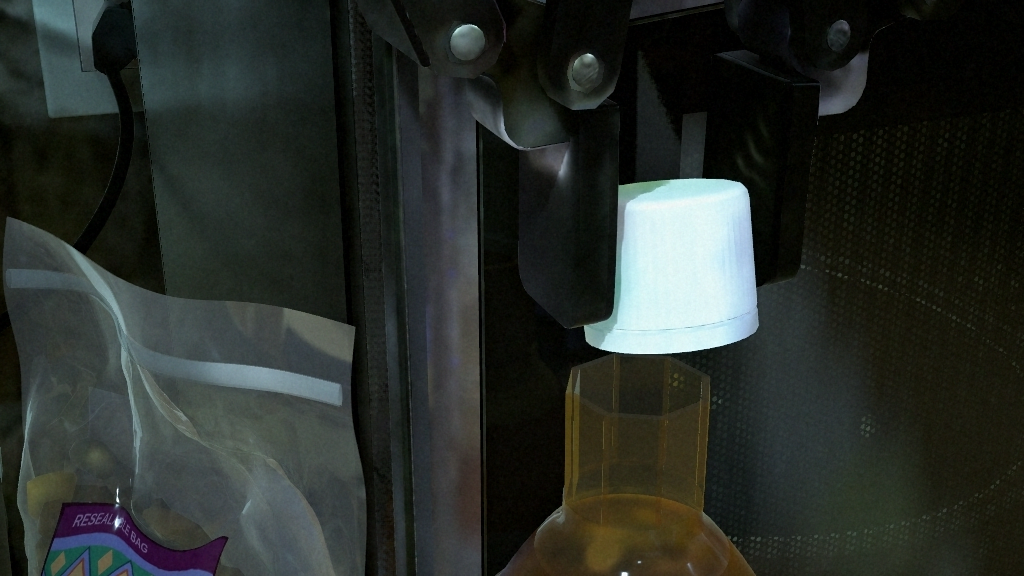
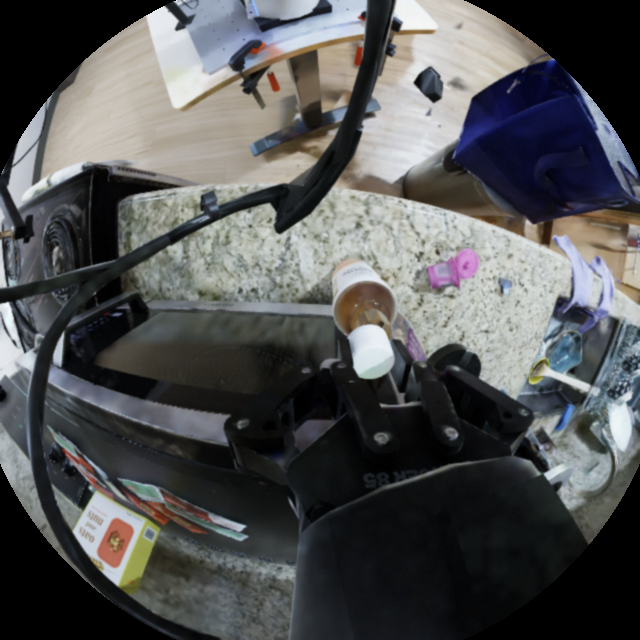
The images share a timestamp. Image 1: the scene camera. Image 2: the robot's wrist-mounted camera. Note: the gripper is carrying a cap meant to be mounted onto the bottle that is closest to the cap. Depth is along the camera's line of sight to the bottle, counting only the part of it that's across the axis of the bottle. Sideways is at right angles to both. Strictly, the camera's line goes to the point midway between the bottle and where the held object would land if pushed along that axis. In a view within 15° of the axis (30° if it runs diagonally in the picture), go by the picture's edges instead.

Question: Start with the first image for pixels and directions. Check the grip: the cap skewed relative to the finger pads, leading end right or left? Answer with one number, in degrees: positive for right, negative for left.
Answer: 0
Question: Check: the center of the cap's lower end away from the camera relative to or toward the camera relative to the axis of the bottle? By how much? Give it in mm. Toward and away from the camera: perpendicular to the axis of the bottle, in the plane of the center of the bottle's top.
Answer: away, 7 mm
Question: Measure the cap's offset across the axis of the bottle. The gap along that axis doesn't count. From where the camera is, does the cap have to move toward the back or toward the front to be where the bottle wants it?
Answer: front
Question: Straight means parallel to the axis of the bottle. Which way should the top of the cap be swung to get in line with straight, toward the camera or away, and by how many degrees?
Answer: Toward the camera, 11°
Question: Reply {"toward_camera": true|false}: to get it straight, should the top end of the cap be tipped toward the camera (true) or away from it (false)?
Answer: {"toward_camera": true}
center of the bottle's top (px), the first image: (638, 384)
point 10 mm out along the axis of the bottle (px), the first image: (640, 331)
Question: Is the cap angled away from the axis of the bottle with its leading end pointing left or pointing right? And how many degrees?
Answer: right, 7 deg
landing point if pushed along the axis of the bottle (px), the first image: (669, 368)
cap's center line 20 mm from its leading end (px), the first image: (661, 217)
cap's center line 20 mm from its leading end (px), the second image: (370, 360)
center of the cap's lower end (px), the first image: (670, 331)
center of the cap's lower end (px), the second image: (366, 341)
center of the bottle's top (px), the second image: (376, 334)
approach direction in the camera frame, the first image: [0.01, 0.92, 0.38]
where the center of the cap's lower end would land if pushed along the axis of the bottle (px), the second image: (365, 337)
